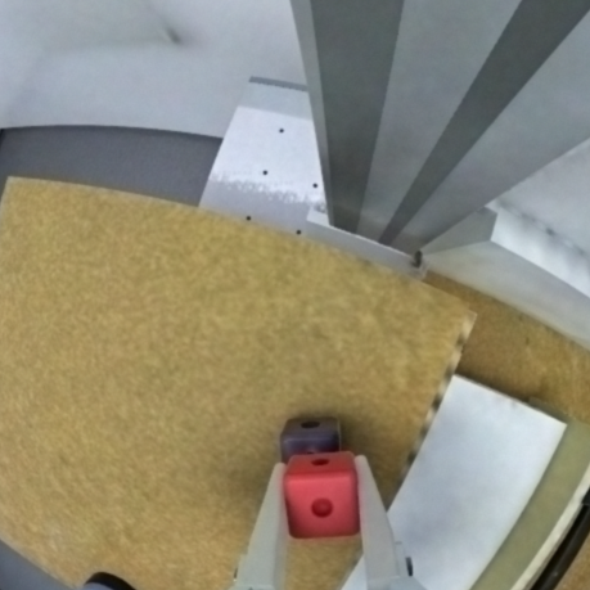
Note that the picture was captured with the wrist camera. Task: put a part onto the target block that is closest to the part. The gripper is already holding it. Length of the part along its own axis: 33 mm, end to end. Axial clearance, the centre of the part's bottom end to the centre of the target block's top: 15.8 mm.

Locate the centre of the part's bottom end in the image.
[324, 481]

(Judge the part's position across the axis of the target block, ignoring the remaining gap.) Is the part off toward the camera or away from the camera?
away from the camera

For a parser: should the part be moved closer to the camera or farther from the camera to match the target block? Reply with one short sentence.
It should be moved closer to the camera.

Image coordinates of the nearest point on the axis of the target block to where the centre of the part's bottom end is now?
[307, 475]

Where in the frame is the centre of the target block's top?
[310, 462]

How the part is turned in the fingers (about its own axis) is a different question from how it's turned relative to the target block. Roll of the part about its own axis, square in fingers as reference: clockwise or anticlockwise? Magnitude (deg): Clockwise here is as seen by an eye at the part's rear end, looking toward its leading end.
clockwise, 1°

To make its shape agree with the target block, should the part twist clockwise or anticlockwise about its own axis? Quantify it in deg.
clockwise, 2°

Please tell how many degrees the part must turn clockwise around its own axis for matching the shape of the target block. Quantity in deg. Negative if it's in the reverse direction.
+2

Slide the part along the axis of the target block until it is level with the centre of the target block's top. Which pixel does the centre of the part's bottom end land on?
[325, 468]

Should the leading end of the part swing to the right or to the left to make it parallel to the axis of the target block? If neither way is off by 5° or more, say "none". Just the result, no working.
none

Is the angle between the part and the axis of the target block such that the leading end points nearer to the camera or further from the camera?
further

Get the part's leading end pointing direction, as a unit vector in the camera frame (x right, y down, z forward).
[0.11, -0.08, 0.99]

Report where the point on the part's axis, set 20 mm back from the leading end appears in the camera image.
[322, 496]
